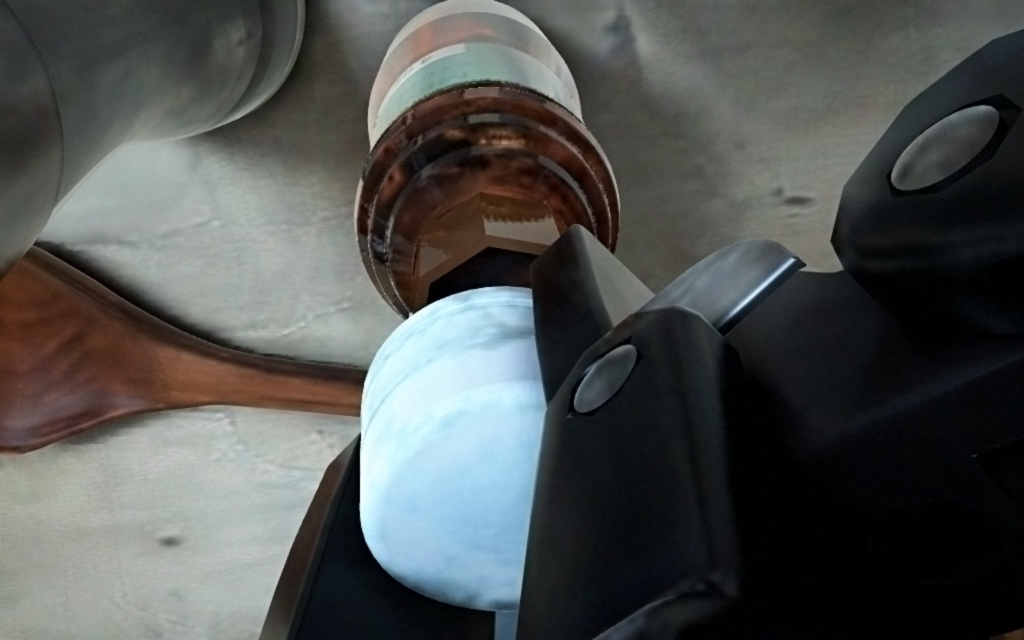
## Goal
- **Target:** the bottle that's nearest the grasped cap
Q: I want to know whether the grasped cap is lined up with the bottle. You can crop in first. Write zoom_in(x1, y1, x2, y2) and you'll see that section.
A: zoom_in(260, 140, 720, 600)
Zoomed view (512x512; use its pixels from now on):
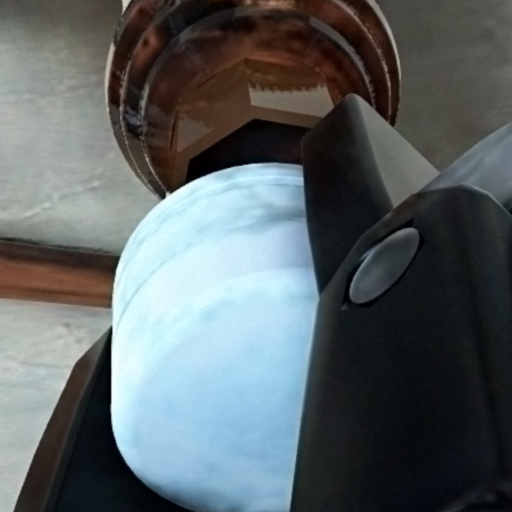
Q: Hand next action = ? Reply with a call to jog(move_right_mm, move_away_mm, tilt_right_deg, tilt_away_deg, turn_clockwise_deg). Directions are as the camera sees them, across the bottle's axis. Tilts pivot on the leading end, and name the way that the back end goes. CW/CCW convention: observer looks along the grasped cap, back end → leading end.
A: jog(2.2, -3.5, -2, -1, 0)
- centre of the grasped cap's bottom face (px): (263, 291)
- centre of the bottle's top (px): (272, 208)
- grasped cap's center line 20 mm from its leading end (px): (289, 426)
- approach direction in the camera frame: [-0.08, -0.45, 0.89]
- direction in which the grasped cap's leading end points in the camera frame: [-0.12, -0.46, 0.88]
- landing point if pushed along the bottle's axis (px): (257, 238)
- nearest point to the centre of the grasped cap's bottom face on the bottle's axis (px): (281, 258)
